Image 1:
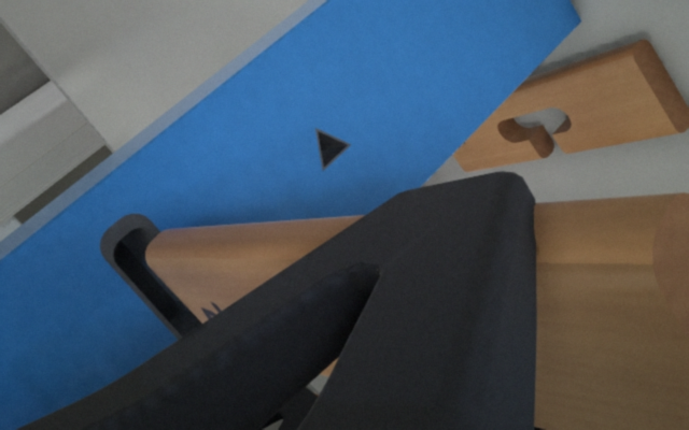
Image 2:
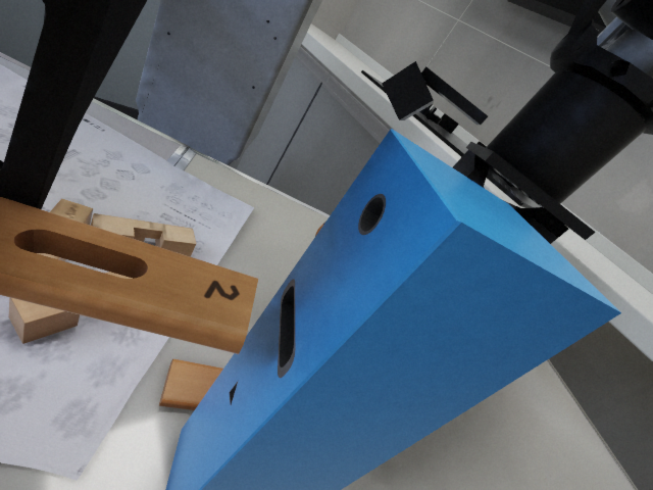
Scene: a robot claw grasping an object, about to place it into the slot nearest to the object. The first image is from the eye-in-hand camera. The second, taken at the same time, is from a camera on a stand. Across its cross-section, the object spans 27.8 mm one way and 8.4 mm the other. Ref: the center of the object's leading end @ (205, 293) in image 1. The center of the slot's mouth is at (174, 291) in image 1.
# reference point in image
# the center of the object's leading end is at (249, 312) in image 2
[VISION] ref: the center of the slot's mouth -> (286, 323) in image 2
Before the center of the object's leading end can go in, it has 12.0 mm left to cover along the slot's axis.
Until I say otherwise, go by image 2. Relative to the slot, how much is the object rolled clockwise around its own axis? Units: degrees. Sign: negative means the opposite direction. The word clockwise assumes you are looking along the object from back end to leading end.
-2
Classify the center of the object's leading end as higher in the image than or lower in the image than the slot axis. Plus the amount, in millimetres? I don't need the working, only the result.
lower, 0.4 mm
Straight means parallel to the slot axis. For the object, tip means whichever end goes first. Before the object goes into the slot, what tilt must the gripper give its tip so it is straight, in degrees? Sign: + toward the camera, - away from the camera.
-7°
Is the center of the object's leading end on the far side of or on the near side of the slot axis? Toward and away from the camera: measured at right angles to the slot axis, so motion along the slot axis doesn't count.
far side
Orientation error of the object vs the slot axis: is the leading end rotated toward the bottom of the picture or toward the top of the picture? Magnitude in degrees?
up, 1 degree
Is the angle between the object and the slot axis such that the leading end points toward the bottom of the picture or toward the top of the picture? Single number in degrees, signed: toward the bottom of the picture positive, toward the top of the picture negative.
-1
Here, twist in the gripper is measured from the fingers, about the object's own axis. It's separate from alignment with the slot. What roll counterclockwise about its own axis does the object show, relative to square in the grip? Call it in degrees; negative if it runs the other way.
1
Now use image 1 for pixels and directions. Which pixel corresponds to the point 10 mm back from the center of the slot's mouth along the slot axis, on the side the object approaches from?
(189, 295)
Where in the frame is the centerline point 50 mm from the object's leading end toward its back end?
(382, 311)
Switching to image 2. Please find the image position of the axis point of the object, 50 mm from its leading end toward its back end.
(67, 260)
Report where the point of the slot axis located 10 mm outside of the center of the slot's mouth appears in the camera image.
(257, 313)
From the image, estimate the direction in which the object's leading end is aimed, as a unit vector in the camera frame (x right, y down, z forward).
[0.91, 0.33, 0.26]
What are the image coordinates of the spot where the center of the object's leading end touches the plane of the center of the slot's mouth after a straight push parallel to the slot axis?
(284, 323)
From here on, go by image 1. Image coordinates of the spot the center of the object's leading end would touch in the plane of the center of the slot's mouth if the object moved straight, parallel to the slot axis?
(186, 288)
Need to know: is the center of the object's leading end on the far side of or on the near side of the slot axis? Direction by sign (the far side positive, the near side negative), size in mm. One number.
2.2
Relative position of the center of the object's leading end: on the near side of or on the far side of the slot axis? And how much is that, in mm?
far side, 2.2 mm
